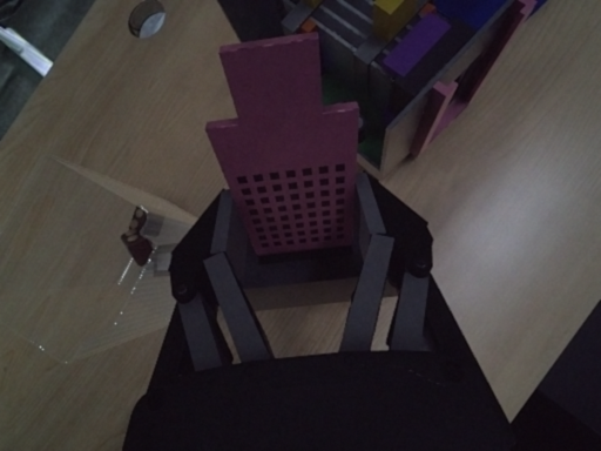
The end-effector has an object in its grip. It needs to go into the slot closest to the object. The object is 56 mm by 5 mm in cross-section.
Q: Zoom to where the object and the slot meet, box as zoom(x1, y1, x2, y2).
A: zoom(110, 0, 460, 350)
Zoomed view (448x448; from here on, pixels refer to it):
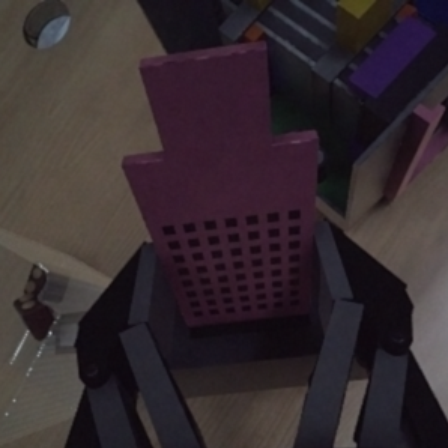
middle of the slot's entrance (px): [249, 326]
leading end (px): [248, 317]
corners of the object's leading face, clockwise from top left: [190, 320], [306, 307], [308, 314], [189, 328]
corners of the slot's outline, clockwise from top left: [190, 326], [309, 313], [311, 325], [189, 339]
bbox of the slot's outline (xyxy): [189, 313, 311, 339]
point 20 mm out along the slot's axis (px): [245, 302]
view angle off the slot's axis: 31°
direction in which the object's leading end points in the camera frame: [0.11, 0.62, 0.78]
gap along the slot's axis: 8.4 mm
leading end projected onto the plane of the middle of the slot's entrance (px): [249, 327]

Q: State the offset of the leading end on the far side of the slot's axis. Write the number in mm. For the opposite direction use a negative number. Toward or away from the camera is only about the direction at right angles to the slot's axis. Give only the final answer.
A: -0.5

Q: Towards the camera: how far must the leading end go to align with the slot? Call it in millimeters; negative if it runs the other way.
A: -0.5

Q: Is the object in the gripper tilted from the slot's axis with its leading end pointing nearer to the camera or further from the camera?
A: nearer

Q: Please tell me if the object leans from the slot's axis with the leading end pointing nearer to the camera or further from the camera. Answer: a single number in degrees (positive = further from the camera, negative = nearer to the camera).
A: -2

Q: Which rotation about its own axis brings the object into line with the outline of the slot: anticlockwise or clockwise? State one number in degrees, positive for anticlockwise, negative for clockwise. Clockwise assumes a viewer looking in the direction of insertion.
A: 0
